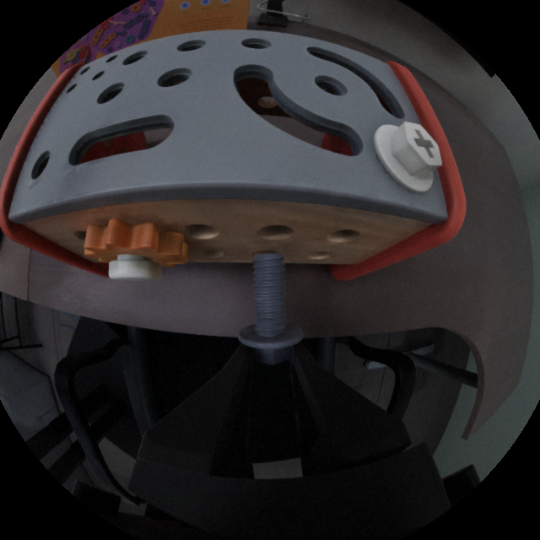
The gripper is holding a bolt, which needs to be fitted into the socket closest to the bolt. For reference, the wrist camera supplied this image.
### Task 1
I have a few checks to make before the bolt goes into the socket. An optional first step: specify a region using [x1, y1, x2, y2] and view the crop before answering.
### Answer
[190, 180, 380, 370]
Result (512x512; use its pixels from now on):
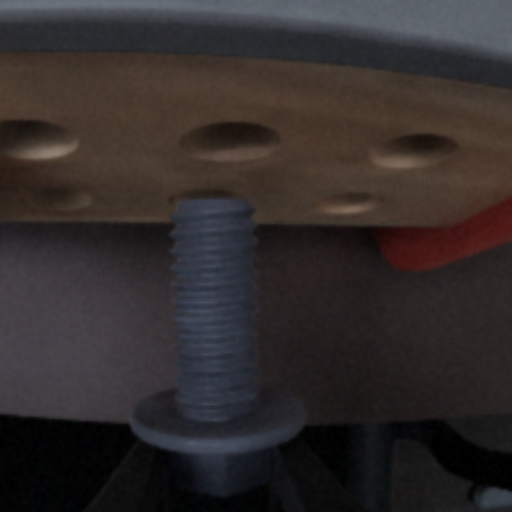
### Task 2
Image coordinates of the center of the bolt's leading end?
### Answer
(215, 200)
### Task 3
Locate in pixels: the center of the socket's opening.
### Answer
(230, 143)
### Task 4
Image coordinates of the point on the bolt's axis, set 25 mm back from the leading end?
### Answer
(218, 337)
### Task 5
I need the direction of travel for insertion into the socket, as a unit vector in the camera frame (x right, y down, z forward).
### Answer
[-0.02, -0.97, 0.22]
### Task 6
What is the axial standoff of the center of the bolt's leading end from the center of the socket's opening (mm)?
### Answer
8
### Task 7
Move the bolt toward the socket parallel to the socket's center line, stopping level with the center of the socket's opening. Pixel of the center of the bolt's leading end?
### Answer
(214, 156)
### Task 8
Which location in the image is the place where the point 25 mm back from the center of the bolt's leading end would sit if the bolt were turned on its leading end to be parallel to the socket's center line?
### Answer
(219, 340)
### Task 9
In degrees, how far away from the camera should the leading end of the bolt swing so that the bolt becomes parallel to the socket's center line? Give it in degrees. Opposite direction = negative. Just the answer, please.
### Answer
14.7
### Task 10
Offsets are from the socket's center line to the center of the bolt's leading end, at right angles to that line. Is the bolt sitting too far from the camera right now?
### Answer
Yes
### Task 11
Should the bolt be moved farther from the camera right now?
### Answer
No
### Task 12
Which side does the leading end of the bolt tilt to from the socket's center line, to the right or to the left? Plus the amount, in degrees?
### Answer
0.4° right
